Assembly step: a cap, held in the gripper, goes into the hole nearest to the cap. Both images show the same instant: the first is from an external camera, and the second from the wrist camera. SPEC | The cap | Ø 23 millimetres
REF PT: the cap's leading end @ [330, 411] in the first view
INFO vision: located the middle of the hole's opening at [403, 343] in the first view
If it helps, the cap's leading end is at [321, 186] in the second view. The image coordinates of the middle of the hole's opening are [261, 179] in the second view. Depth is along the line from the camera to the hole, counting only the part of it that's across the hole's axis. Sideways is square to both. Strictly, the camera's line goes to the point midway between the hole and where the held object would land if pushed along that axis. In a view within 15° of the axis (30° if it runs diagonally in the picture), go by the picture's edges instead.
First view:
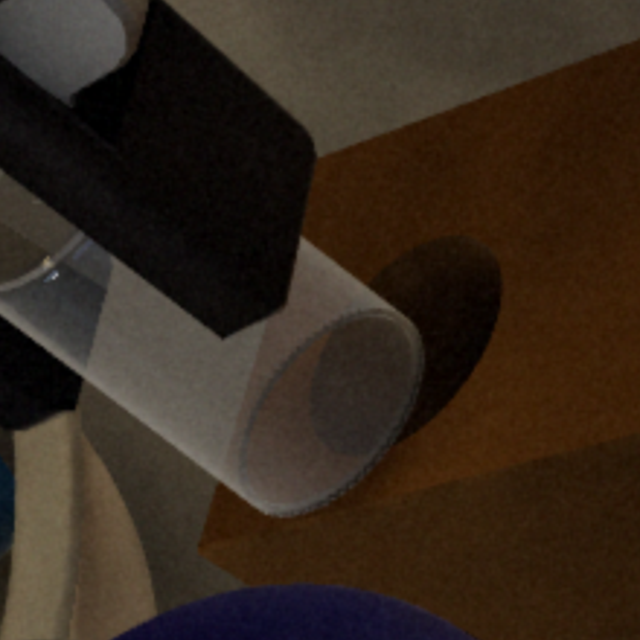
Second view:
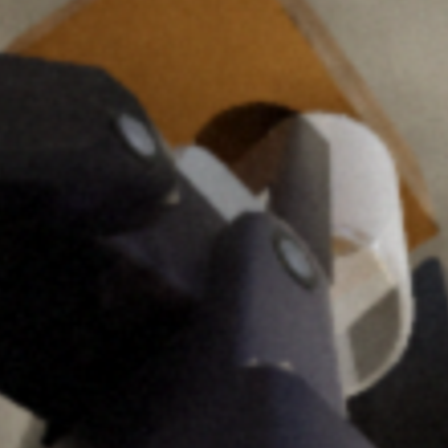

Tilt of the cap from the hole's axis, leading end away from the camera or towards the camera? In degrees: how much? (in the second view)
1 deg away

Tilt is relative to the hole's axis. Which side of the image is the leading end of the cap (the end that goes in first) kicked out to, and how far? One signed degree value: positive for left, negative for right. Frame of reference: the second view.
-2°

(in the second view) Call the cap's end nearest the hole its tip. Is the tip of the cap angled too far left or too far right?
Too far right

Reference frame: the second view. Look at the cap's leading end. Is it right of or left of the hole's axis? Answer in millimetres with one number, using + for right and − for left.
+9.4

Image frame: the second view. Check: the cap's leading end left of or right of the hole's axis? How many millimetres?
9.4 mm right
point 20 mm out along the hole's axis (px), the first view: [255, 230]
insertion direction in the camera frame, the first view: [0.58, 0.49, 0.66]
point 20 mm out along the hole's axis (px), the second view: [256, 242]
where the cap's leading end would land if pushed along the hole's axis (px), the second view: [321, 180]
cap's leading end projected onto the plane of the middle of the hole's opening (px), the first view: [346, 422]
